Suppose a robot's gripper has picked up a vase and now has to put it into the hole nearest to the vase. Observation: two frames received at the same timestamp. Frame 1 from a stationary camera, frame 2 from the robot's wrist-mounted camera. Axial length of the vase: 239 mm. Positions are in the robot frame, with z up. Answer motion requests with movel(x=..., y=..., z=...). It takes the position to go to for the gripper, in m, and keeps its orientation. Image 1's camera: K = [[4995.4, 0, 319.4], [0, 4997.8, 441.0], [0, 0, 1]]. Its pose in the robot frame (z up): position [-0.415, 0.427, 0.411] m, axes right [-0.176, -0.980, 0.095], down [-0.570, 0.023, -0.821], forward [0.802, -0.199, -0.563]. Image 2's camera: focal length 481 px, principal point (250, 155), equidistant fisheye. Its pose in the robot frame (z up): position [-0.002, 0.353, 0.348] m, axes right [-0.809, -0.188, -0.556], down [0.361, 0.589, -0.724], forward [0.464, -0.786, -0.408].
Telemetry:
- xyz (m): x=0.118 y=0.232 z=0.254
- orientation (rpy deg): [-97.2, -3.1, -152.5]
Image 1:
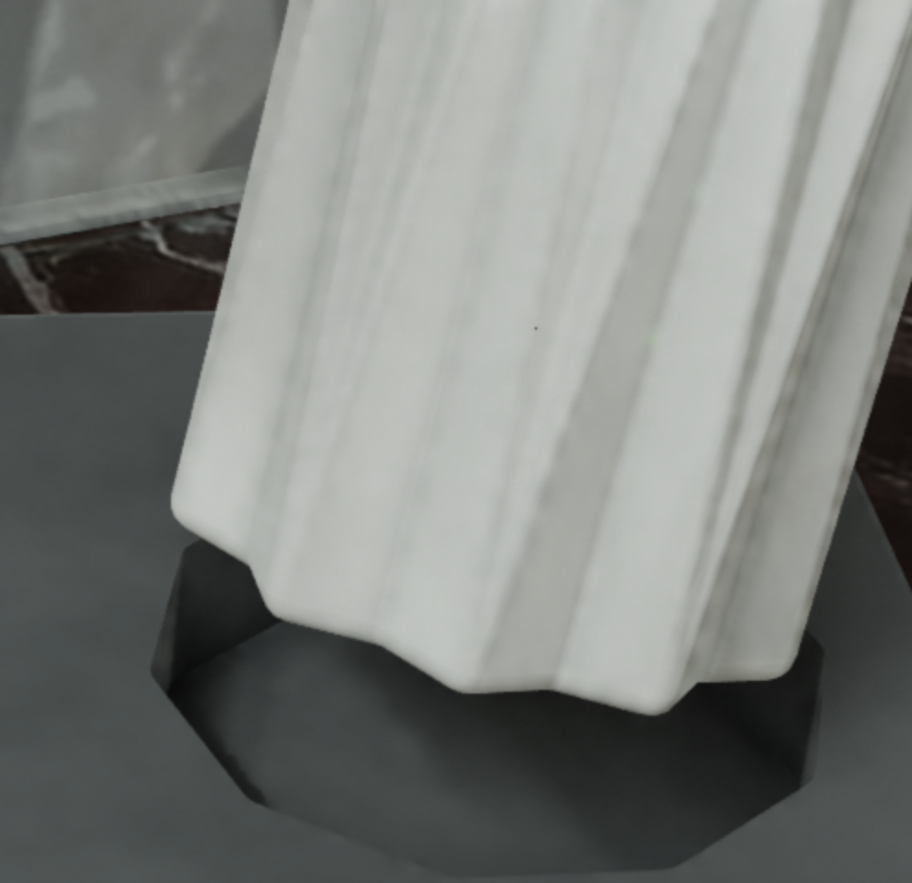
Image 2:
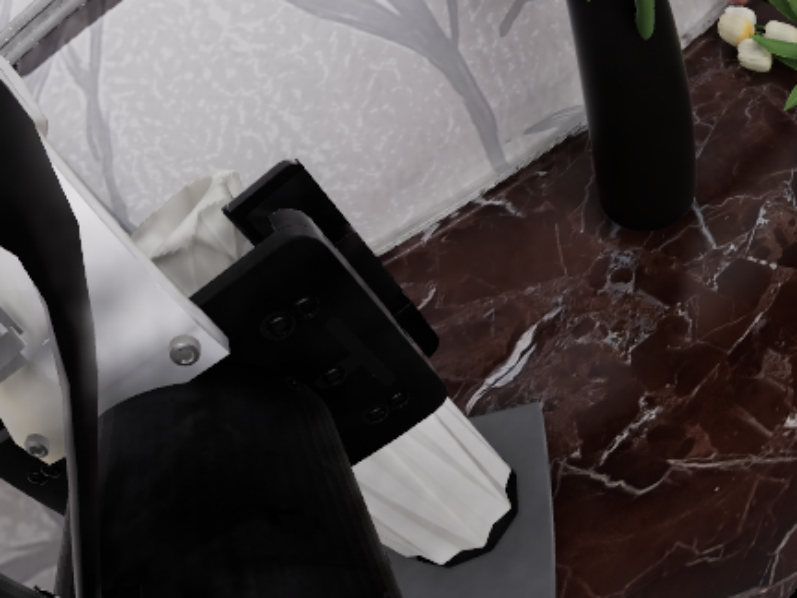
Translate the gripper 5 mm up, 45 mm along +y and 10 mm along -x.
movel(x=0.108, y=0.277, z=0.259)
